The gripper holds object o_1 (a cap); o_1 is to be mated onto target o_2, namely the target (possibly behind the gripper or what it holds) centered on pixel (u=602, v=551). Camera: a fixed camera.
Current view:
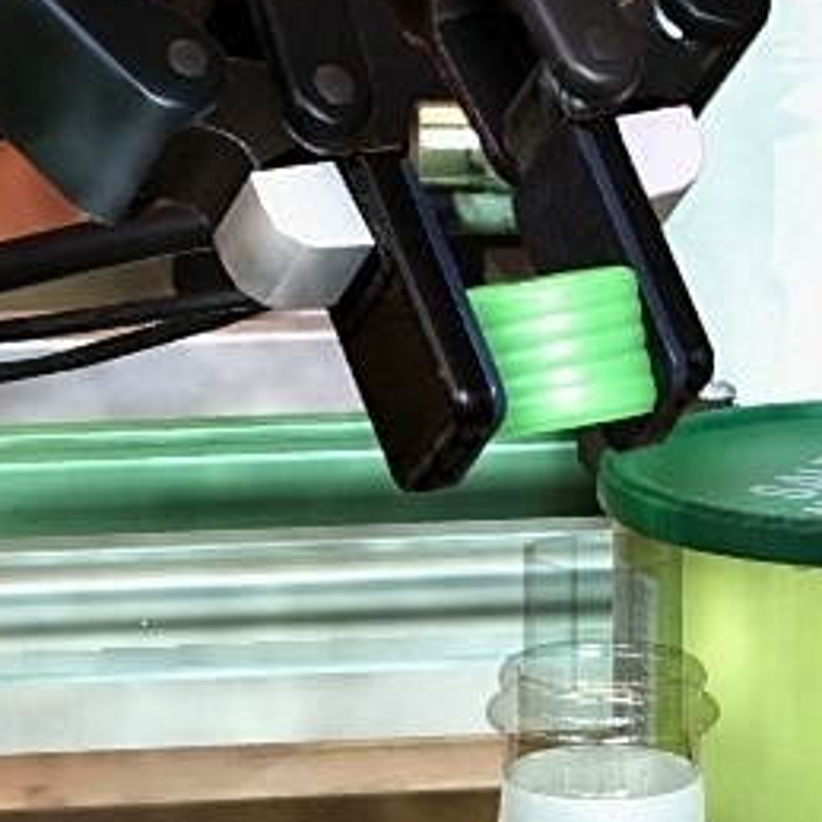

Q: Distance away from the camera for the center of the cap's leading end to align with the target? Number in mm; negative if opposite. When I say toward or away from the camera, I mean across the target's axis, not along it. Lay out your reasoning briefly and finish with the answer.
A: Bottom at [553, 425], target at [602, 551]
Gap along the axis ≈ 13.6 mm
Pushed straight on, it lands at [553, 535]
Its miss has a component of 16.0 px further from the camera
Scale that way ≈ 2.04 px/mm
Offset = 16.0 / 2.04 = 7.8 mm
So: -7.8
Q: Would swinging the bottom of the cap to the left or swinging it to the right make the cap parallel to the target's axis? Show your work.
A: Bottom at [553, 425]
10 mm back along its center line: [540, 343]
If it were straight, that would be at [553, 344]
The difference has a component of 13.3 px to the left
At about 8.32 px/mm, that's 13.3 / 8.32 = 1.6 mm
Its back end leans asin(1.6 / 10) = 9° that way, so its bottom points to the right
So: left
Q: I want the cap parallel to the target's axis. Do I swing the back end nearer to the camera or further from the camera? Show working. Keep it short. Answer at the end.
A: If it were straight, the cap would be seen about 77° from end-on
It's seen about 88° from end-on
Its back end leans 88 - 77 = 11° further from the camera, so its bottom points nearer to the camera
So: nearer
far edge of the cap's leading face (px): [557, 421]
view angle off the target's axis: 76°
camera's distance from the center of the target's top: 67.0 cm
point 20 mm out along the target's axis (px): [603, 388]
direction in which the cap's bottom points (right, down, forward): [0.16, 0.99, 0.05]
